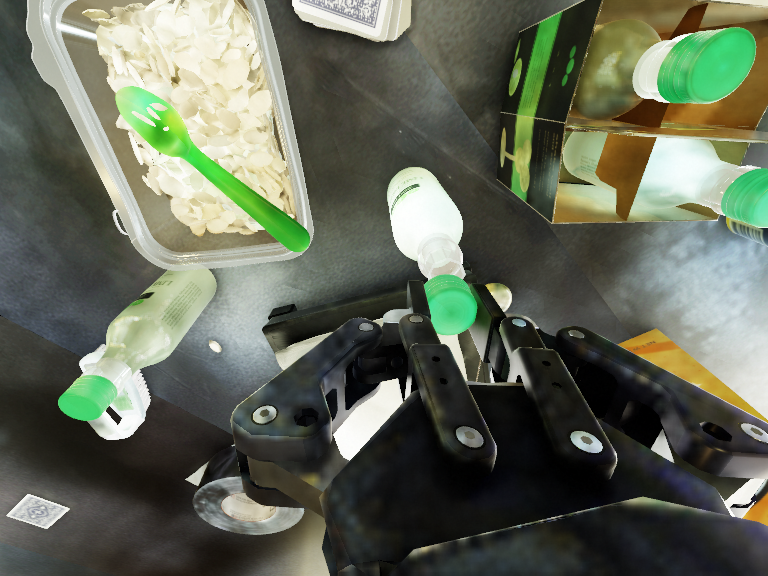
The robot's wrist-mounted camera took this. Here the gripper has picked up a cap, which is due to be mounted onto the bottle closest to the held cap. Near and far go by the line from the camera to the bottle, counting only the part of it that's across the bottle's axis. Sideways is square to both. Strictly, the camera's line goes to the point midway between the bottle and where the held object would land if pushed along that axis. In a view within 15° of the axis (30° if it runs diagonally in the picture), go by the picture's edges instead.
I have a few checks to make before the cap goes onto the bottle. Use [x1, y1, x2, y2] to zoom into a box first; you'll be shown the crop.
[390, 220, 490, 320]
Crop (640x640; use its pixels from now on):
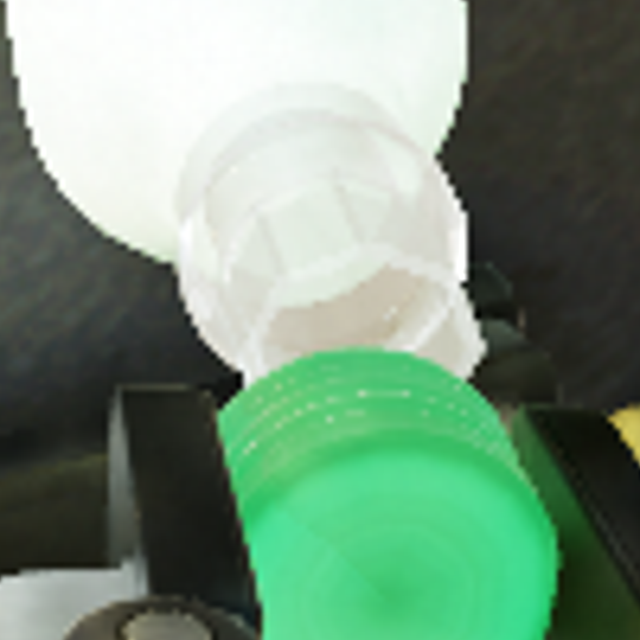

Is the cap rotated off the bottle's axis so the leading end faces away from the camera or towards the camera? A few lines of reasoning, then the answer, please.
If it were straight, the cap would be seen about 34° from end-on
It's seen about 27° from end-on
Its tail end leans 34 - 27 = 7° towards the camera, so its leading end points away from the camera
=> away

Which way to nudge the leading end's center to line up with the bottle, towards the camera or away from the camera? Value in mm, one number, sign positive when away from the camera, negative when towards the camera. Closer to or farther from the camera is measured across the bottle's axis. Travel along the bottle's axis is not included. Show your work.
Leading end at [346, 488], bottle at [361, 353]
Gap along the axis ≈ 11.8 mm
Pushed straight on, it lands at [319, 413]
Its miss has a component of 41.8 px away from the camera
Scale that way ≈ 10.42 px/mm
Offset = 41.8 / 10.42 = 4.0 mm
=> -4.0

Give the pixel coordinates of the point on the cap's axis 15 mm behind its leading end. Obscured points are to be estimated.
[380, 578]

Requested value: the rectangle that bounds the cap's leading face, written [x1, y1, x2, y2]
[187, 340, 506, 628]

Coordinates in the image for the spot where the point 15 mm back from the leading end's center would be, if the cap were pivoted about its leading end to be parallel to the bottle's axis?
[385, 598]
